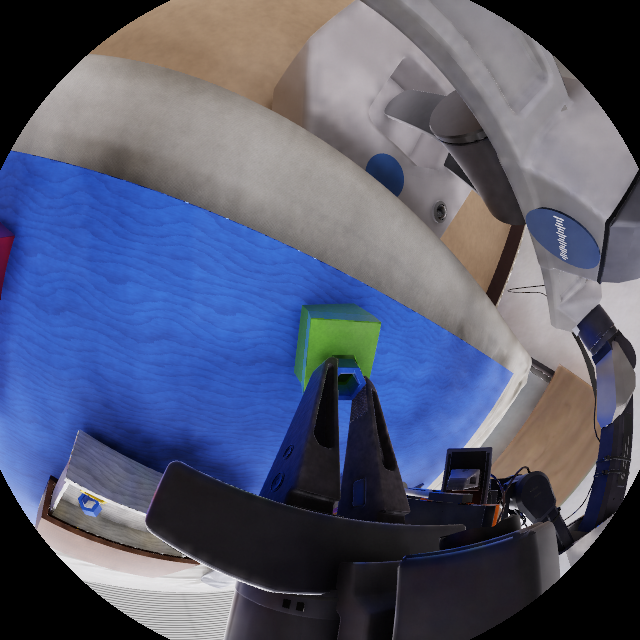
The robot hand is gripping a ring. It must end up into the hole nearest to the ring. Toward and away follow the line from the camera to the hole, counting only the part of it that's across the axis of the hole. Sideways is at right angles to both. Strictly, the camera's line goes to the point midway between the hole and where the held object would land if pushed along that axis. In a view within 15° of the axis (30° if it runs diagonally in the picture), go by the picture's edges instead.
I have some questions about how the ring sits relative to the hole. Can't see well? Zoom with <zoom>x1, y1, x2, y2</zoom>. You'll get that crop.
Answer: <zoom>290, 330, 390, 430</zoom>
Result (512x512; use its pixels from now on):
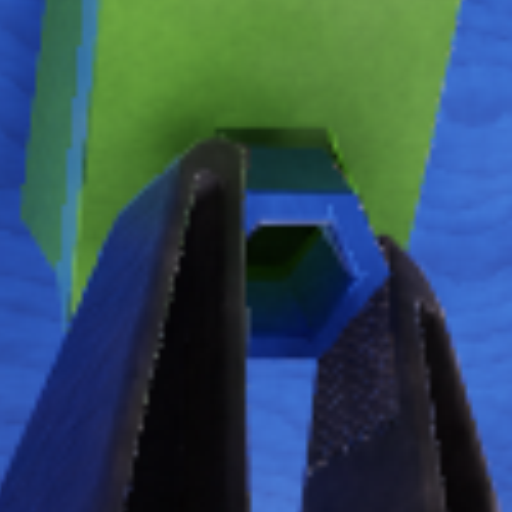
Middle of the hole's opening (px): (262, 216)
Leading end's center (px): (260, 228)
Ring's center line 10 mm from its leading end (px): (283, 271)
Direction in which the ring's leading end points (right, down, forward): [-0.15, -0.24, 0.96]
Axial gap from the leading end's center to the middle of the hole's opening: 2.1 mm
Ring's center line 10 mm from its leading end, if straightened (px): (281, 277)
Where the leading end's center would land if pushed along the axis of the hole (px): (257, 219)
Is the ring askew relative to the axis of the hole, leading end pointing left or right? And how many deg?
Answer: 2.2 degrees left
